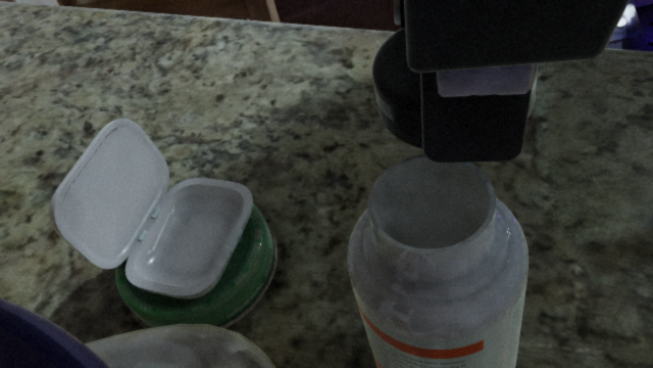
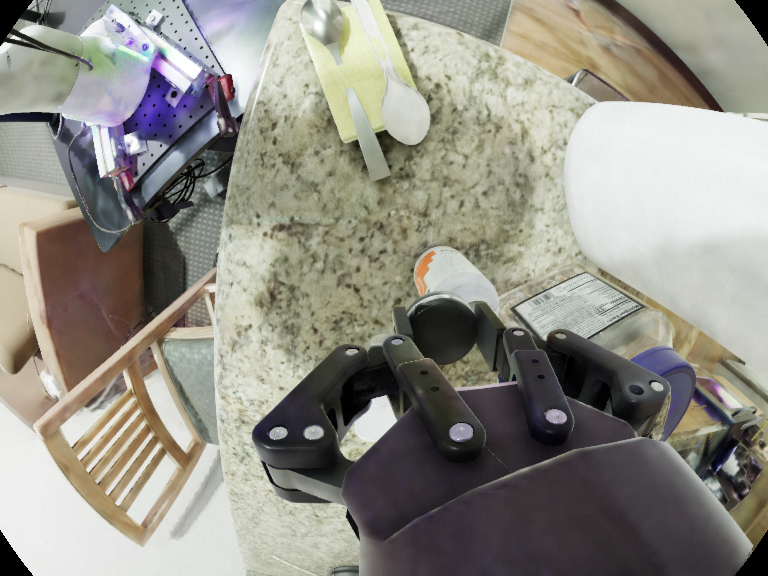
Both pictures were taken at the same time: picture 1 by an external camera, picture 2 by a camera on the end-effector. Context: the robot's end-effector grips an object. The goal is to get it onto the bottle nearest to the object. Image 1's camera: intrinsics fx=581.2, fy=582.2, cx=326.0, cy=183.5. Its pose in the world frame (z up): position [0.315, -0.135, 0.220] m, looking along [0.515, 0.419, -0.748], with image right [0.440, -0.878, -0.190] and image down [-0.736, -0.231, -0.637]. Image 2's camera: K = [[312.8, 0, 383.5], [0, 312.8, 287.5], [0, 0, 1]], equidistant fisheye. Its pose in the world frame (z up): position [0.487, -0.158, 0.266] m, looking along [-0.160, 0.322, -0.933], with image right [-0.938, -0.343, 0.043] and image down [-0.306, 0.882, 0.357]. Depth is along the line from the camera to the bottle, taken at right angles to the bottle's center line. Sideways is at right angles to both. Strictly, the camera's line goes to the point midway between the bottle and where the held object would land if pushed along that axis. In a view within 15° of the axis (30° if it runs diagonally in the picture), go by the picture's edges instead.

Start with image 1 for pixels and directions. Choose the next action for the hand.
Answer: Swing the object's rear end 2° towards the camera, pivoting on its leading end. Shift the object 8 mm left and 25 mm towards the camera. Then slide it straight on.
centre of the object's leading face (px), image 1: (454, 99)
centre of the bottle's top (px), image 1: (430, 199)
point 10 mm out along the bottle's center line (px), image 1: (427, 173)
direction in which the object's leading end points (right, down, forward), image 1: [0.20, 0.66, 0.72]
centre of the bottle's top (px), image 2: (474, 324)
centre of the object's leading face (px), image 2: (438, 323)
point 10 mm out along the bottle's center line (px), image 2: (479, 332)
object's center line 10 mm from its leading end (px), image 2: (441, 332)
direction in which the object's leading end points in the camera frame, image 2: [0.00, -0.37, 0.93]
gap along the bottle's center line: 10 mm
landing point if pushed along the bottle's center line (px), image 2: (434, 315)
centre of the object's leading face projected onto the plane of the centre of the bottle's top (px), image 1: (455, 125)
